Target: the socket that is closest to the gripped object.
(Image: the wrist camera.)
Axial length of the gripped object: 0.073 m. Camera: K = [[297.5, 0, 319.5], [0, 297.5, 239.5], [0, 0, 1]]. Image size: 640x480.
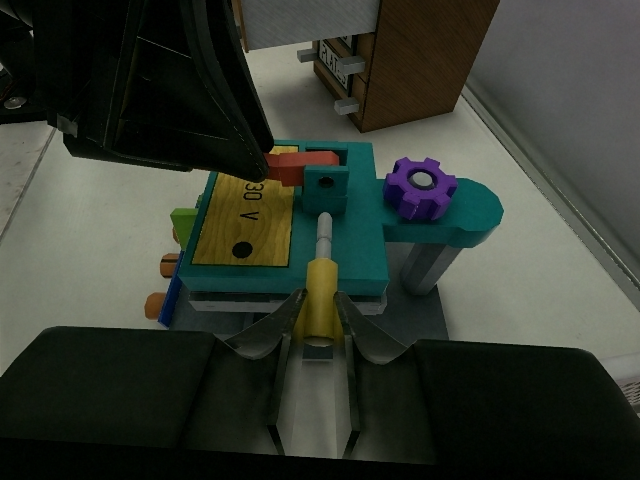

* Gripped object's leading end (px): [325, 214]
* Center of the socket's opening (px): [326, 184]
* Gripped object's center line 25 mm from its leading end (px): [323, 250]
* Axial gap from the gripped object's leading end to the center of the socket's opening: 26.5 mm
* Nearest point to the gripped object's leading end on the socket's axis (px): [325, 217]
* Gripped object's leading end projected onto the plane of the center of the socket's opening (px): [326, 181]
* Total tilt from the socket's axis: 2 degrees
